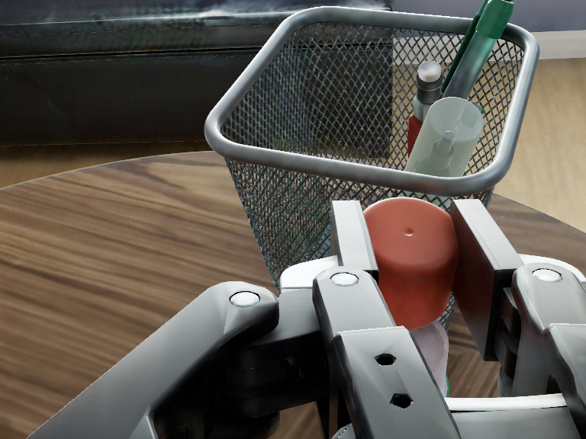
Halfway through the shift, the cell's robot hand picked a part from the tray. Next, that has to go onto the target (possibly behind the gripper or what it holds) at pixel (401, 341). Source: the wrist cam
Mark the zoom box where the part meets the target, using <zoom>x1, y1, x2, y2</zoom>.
<zoom>290, 159, 570, 439</zoom>
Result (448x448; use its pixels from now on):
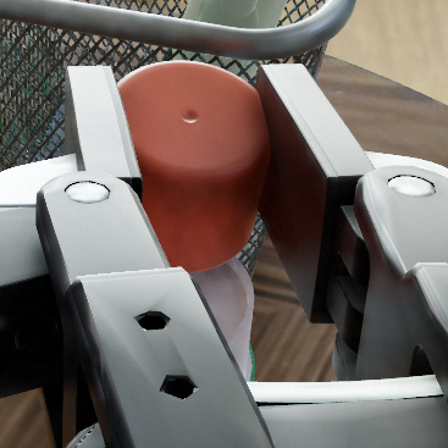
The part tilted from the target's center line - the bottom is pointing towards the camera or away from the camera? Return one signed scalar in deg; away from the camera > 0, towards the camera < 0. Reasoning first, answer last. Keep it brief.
If it were straight, the part would be seen about 40° from end-on
It's seen about 40° from end-on
Its top leans 40 - 40 = 0°
=> 0
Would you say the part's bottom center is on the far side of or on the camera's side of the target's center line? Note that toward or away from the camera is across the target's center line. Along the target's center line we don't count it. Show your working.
Bottom at [172, 207], target at [178, 291]
Gap along the axis ≈ 5.2 mm
Pushed straight on, it lands at [171, 227]
Its miss has a component of 63.0 px away from the camera
Scale that way ≈ 4.97 px/mm
Offset = 63.0 / 4.97 = 12.7 mm
=> Far side
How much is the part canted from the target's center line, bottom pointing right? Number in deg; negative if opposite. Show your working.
Bottom at [172, 207]
20 mm back along its center line: [188, 122]
If it were straight, that would be at [175, 120]
The difference has a component of 13.2 px right
At about 6.8 px/mm, that's 13.2 / 6.8 = 1.9 mm
Its top leans asin(1.9 / 20) = 5° that way, so its bottom points left
=> -5
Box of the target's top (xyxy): [104, 233, 254, 355]
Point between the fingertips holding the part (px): [180, 124]
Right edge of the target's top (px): [254, 296]
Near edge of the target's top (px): [176, 355]
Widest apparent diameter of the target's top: 151 px
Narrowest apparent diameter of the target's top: 121 px
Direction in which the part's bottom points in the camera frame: [-0.01, 0.70, 0.71]
